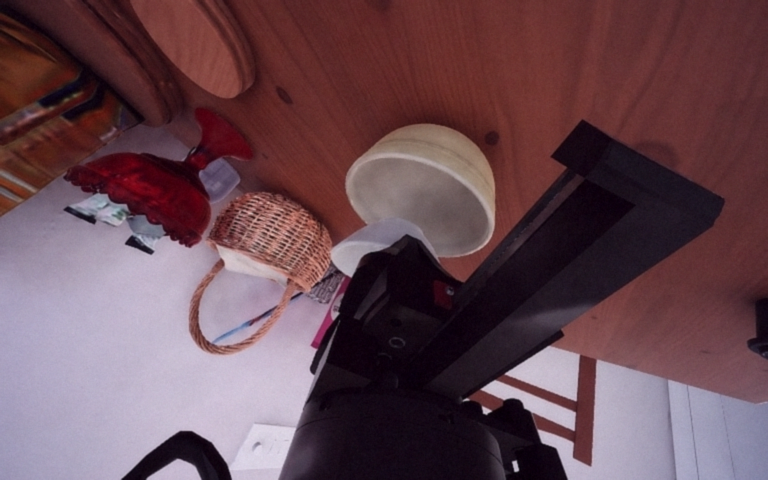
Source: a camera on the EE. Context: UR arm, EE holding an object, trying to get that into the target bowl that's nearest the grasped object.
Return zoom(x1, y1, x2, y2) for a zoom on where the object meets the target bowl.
zoom(270, 60, 560, 350)
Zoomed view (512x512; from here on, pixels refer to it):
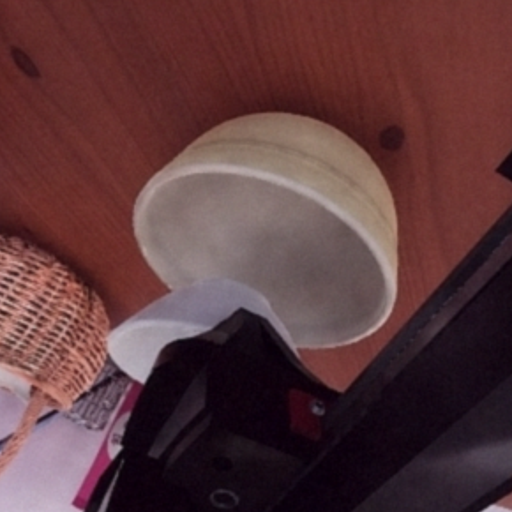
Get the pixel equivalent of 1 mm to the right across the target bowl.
2.3
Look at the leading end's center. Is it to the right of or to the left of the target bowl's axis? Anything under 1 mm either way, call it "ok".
left
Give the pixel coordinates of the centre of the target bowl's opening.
(251, 275)
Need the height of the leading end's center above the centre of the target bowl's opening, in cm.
0.91
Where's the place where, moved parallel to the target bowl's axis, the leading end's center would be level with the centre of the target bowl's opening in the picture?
(235, 289)
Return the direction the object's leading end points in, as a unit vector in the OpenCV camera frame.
[0.28, -0.84, 0.47]
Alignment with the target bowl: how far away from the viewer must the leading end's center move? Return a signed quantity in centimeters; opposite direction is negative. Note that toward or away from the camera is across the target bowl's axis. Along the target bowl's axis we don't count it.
-1.57
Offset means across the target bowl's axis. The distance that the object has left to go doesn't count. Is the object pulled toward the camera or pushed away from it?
pushed
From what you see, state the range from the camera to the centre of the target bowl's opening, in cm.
18.7 cm
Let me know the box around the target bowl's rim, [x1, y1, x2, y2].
[139, 173, 385, 345]
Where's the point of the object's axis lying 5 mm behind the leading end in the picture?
(225, 313)
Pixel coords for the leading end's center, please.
(228, 304)
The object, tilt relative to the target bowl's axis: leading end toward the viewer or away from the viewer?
away
